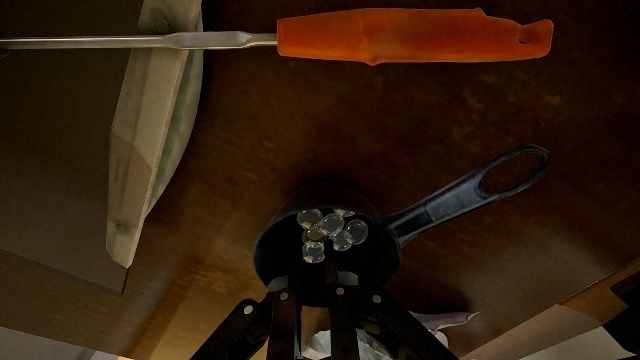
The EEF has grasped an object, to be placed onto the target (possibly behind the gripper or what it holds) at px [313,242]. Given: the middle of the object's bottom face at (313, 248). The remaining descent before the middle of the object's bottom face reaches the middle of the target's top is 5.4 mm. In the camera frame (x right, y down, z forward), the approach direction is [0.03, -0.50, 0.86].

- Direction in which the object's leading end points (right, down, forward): [-0.04, -0.54, 0.84]
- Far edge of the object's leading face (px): (313, 256)
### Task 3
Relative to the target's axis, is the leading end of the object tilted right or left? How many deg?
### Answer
Left, 4°
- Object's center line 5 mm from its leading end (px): (313, 254)
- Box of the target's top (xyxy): [306, 237, 321, 248]
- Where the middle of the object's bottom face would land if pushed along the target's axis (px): (314, 243)
